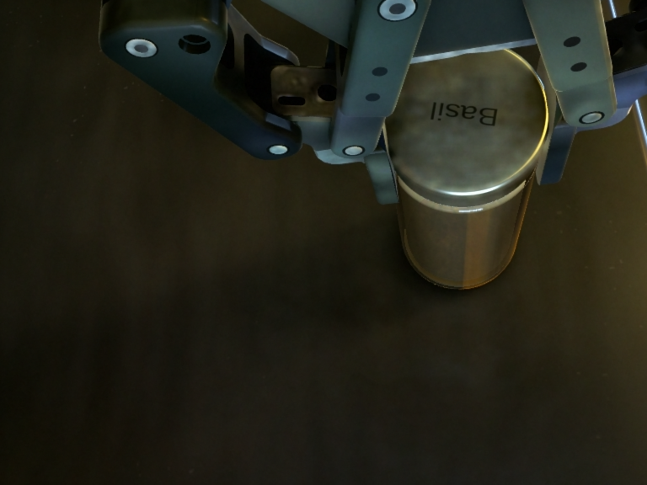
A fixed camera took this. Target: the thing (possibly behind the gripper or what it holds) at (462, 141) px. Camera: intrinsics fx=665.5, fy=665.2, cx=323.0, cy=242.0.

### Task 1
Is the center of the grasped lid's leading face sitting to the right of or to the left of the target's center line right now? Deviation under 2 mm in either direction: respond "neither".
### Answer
neither
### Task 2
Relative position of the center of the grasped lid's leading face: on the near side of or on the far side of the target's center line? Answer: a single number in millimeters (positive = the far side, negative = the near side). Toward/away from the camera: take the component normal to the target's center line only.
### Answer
0
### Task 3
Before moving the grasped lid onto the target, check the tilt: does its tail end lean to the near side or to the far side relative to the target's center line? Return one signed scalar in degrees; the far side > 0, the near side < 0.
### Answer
-10
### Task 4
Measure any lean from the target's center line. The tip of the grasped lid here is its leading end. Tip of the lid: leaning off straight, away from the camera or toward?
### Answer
Away
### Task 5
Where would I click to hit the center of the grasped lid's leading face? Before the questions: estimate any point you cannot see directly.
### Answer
(463, 132)
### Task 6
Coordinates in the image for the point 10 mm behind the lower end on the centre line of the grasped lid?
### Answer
(463, 119)
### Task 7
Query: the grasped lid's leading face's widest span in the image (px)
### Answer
159
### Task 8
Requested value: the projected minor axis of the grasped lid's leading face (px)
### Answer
146
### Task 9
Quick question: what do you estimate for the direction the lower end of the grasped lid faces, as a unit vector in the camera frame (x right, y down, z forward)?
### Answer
[0.20, 0.20, 0.96]
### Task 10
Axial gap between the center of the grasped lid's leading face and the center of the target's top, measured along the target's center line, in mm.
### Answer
4 mm
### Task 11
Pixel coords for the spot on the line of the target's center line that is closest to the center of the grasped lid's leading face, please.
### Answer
(462, 133)
